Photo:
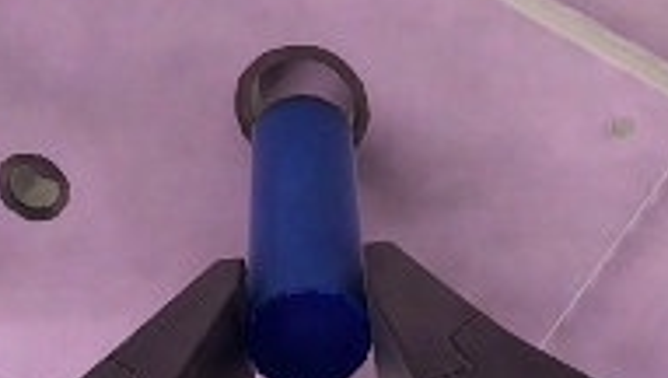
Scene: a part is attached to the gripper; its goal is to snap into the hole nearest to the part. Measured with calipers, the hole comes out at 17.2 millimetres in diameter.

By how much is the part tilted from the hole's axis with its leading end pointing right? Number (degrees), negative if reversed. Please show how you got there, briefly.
Leading end at [302, 138]
30 mm back along its center line: [306, 249]
If it were straight, that would be at [267, 241]
The difference has a component of 39.6 px right
At about 7.2 px/mm, that's 39.6 / 7.2 = 5.5 mm
Its back end leans asin(5.5 / 30) = 11° that way, so its leading end points left
Answer: -11
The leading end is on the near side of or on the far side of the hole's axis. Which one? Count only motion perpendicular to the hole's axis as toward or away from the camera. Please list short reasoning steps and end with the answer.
Leading end at [302, 138], hole at [301, 107]
Gap along the axis ≈ 3.1 mm
Pushed straight in, it lands at [305, 128]
Its miss has a component of 19.1 px to the far side
Scale that way ≈ 5.53 px/mm
Offset = 19.1 / 5.53 = 3.5 mm
Answer: far side
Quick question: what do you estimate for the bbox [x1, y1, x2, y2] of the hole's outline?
[248, 58, 354, 154]
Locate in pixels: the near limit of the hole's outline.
[317, 61]
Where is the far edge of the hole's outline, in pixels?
[286, 152]
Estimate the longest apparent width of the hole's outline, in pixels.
107
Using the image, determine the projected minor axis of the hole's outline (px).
95
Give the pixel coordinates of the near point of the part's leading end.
[316, 94]
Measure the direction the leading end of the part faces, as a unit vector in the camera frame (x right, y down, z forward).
[-0.05, -0.34, 0.94]
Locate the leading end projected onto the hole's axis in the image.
[298, 116]
